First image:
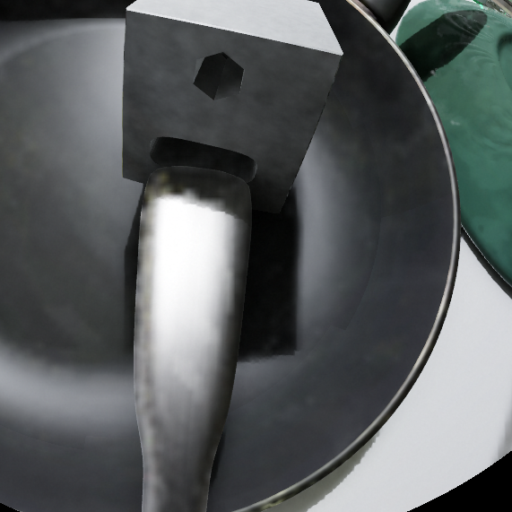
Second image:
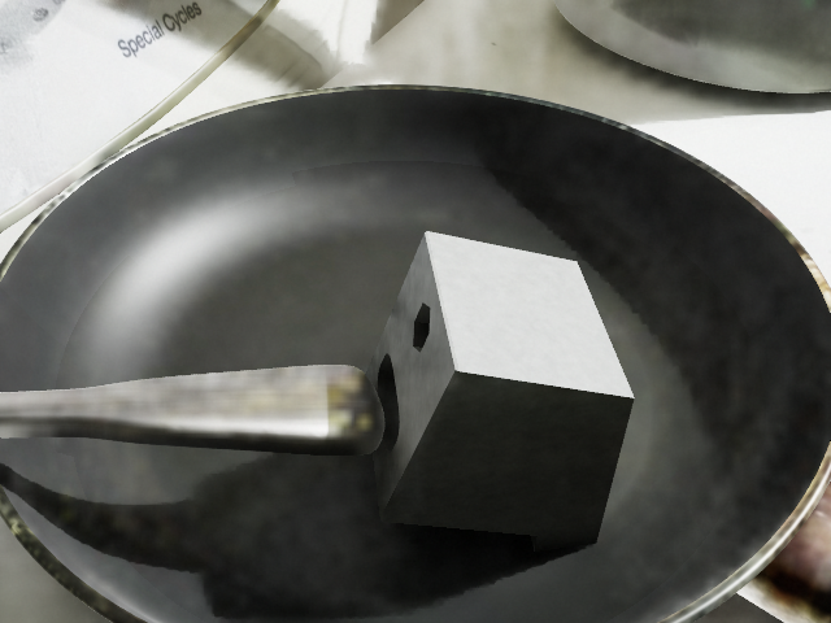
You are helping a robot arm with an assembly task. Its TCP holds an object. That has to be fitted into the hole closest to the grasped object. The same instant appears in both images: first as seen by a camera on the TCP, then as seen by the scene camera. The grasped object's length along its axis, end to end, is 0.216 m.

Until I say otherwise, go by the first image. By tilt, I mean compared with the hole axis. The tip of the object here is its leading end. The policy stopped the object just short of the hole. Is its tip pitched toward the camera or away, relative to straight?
Its tip is pitched toward the camera.

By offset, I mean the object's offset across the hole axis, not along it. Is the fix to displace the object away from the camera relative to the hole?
No

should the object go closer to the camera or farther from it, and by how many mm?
closer to the camera, 2.3 mm

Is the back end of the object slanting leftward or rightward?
It slants rightward.

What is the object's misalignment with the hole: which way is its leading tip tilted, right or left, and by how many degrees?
Left, 8 degrees

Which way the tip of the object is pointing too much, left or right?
It points too much to the left.
